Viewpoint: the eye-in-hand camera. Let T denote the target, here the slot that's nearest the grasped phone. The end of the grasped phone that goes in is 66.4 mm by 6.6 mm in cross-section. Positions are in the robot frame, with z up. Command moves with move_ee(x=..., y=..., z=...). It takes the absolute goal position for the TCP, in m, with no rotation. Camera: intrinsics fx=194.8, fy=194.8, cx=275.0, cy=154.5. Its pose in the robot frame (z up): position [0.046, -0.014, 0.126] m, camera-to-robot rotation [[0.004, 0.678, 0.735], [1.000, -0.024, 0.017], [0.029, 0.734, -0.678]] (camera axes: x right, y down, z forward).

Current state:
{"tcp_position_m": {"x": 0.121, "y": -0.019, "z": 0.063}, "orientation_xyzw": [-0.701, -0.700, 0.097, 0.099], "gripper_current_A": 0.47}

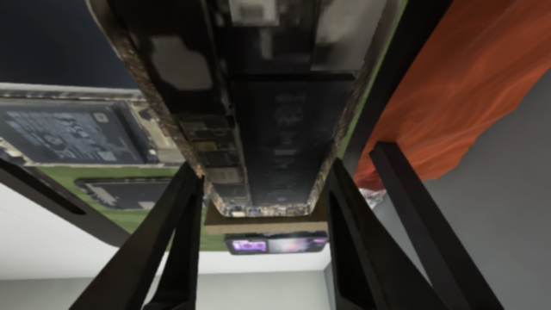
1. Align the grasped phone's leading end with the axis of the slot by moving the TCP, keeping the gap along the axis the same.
move_ee(x=0.121, y=-0.019, z=0.061)
